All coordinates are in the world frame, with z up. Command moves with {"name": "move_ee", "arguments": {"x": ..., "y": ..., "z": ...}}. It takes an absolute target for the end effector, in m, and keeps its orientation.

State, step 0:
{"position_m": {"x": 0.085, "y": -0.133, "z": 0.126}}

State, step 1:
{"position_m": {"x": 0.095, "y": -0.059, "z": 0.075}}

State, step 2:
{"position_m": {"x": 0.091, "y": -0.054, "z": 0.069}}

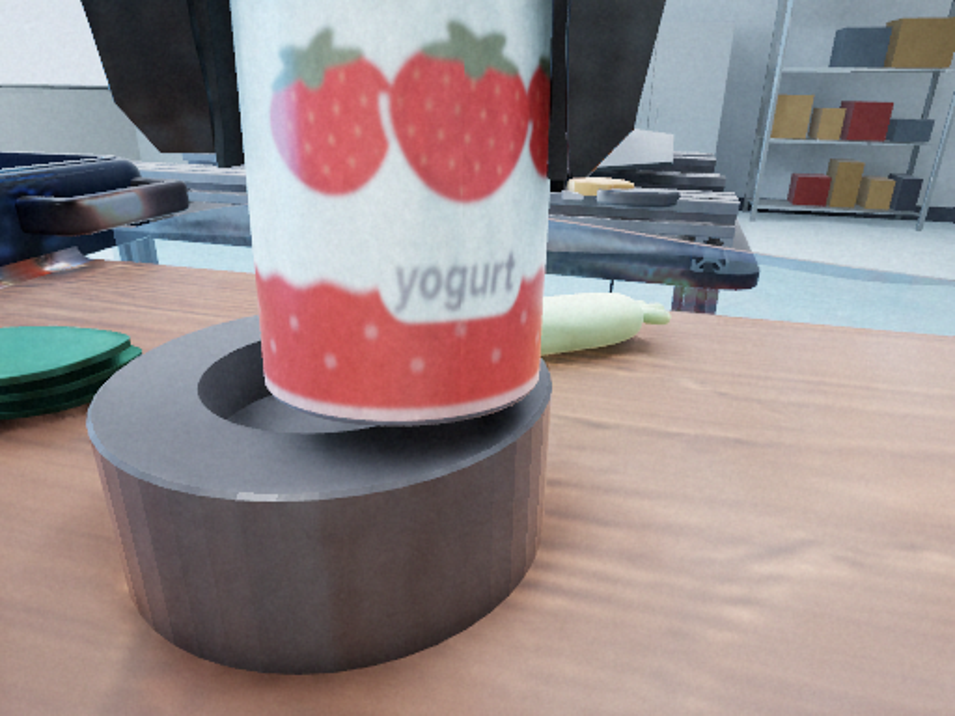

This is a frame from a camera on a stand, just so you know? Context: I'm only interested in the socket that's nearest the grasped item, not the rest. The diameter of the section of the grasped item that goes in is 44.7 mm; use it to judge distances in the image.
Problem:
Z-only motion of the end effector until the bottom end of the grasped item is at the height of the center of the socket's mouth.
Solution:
{"name": "move_ee", "arguments": {"x": 0.091, "y": -0.054, "z": 0.064}}
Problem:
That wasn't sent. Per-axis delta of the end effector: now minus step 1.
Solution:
{"x": -0.004, "y": 0.005, "z": -0.006}
